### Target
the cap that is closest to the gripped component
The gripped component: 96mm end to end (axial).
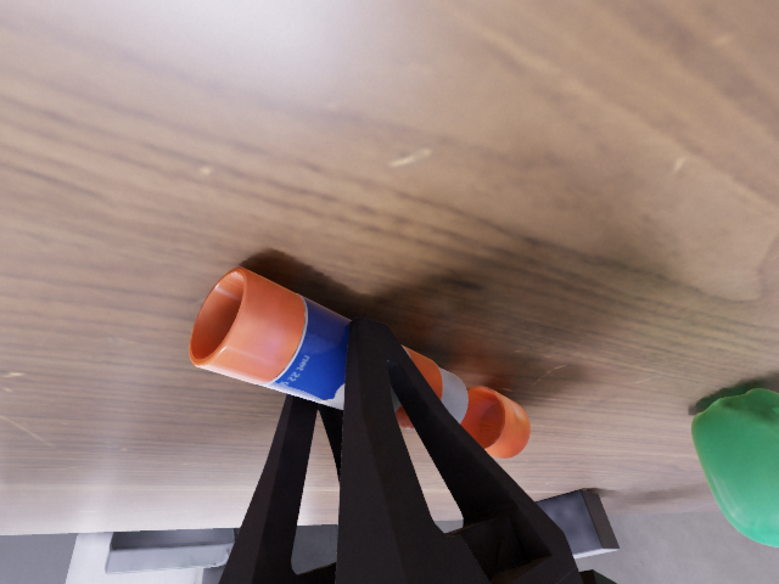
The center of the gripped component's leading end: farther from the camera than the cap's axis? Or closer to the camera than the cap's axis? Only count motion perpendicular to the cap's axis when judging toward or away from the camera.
Farther
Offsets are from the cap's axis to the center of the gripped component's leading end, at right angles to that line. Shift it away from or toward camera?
Toward
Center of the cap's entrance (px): (476, 417)
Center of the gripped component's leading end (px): (442, 402)
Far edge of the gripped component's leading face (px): (420, 393)
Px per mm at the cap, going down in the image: 2.4
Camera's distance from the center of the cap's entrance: 19.0 cm
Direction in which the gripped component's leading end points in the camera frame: [0.66, 0.40, 0.63]
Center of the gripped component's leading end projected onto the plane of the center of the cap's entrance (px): (472, 415)
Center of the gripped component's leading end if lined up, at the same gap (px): (445, 404)
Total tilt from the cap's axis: 0.9 degrees
